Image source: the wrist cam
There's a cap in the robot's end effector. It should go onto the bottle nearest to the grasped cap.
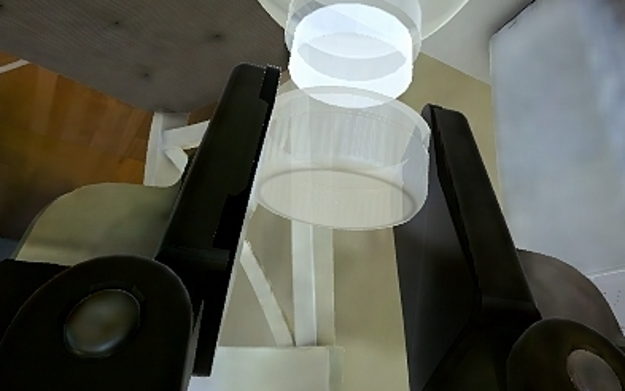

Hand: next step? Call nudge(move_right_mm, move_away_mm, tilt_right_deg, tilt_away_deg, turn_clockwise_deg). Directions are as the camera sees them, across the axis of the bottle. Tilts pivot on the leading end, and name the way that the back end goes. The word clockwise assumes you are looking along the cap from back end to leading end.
nudge(0.1, 0.3, 1, 0, 0)
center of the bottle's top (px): x=350, y=74
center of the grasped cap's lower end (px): x=344, y=135
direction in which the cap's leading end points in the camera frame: [0.08, -0.83, 0.54]
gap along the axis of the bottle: 12 mm
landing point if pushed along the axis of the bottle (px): x=349, y=73
